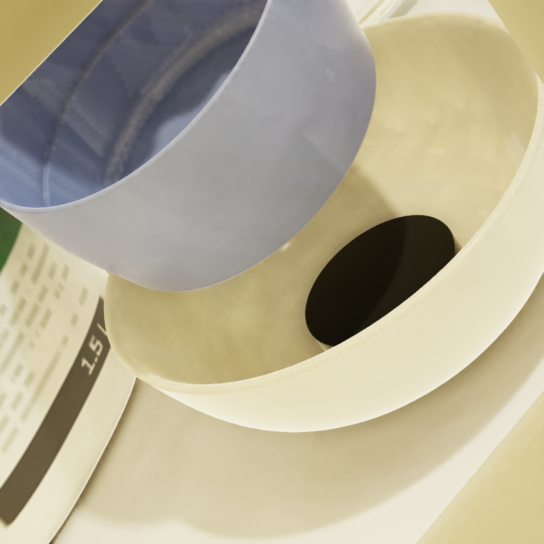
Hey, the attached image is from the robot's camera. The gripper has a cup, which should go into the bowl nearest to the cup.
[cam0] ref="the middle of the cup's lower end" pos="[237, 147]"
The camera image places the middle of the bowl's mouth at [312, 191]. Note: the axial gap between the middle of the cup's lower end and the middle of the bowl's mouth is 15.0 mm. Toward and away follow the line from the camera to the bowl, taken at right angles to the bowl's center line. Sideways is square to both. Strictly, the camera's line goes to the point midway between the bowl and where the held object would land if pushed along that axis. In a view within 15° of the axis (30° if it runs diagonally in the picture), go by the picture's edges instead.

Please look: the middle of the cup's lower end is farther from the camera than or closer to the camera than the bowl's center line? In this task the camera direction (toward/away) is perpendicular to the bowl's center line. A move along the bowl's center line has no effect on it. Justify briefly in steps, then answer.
Lower end at [237, 147], bowl at [312, 191]
Gap along the axis ≈ 15.0 mm
Pushed straight in, it lands at [267, 184]
Its miss has a component of 34.5 px farther from the camera
Scale that way ≈ 1.8 px/mm
Offset = 34.5 / 1.8 = 19.2 mm
=> farther

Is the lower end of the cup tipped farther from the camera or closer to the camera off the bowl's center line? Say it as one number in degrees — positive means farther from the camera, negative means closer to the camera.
9

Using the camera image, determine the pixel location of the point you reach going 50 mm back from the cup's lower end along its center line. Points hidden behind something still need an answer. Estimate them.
[123, 41]

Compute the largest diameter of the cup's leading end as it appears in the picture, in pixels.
339 px

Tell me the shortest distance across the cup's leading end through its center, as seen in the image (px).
198 px

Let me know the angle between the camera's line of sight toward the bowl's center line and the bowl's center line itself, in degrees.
60°

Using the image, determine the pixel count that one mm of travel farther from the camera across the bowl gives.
1.9

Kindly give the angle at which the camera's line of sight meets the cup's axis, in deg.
53°

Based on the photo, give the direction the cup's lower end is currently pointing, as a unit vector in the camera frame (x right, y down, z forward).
[0.58, 0.50, 0.64]

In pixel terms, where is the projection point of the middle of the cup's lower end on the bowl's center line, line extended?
[283, 153]

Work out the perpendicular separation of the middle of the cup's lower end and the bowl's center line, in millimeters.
21.1 mm
